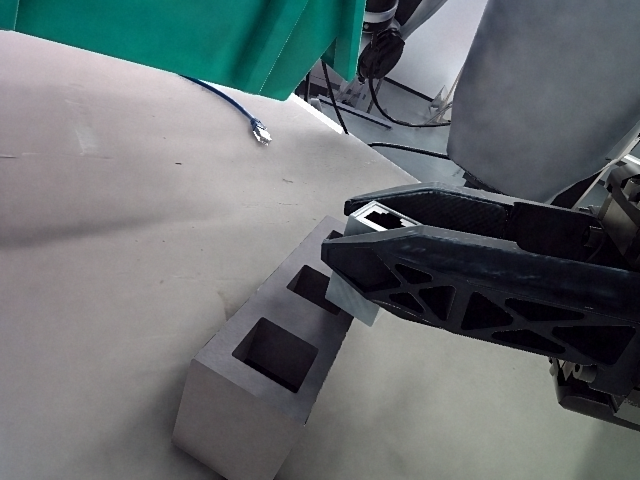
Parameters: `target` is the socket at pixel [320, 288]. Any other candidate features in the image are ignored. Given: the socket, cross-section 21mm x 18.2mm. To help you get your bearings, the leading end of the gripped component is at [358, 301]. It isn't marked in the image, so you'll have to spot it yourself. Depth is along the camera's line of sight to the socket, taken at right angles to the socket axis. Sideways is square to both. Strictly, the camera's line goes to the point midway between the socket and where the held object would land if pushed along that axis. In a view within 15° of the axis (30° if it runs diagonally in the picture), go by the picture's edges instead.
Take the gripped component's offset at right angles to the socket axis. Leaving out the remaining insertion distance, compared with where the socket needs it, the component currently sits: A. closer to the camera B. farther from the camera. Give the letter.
A
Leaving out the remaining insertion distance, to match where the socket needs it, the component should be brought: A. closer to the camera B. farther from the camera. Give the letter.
B
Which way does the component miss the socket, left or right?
right
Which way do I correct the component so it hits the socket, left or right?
left
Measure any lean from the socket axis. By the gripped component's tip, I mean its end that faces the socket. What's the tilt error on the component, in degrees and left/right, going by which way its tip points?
7° right
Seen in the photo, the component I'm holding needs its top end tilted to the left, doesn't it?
No
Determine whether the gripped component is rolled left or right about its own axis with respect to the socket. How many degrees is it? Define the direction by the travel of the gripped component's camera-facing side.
left, 13°
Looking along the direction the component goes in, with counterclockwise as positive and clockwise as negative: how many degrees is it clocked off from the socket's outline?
-13°
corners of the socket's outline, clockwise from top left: [304, 263], [351, 289], [337, 316], [285, 287]
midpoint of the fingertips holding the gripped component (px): [331, 228]
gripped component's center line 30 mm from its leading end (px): [383, 232]
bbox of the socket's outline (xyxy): [285, 263, 351, 316]
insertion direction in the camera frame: [-0.33, 0.79, 0.52]
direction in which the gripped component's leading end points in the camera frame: [-0.21, 0.81, 0.54]
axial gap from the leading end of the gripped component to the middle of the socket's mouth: 4 mm
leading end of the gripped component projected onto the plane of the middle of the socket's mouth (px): [353, 309]
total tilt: 8°
